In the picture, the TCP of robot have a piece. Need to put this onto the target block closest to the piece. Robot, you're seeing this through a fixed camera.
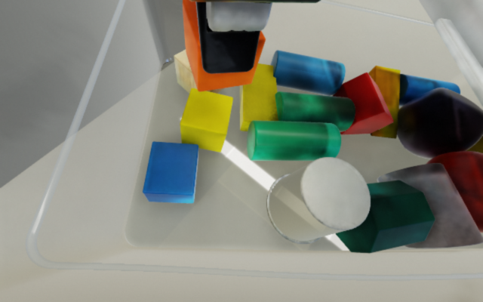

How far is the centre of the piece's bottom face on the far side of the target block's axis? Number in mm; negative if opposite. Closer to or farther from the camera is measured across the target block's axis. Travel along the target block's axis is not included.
8.1
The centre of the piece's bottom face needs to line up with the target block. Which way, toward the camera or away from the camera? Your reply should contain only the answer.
Toward
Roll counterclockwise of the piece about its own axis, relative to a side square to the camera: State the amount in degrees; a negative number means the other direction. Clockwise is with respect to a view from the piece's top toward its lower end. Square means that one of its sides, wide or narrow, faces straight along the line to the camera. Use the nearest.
21
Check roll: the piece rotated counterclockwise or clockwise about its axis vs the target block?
Counterclockwise
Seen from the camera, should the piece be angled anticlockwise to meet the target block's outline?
No
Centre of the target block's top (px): (208, 109)
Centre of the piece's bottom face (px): (218, 68)
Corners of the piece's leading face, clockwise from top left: (184, 52), (235, 47), (252, 84), (198, 93)
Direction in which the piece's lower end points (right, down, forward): [-0.18, 0.41, 0.90]
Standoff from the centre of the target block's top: 27.6 mm
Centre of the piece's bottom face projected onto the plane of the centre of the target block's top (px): (215, 100)
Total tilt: 0°
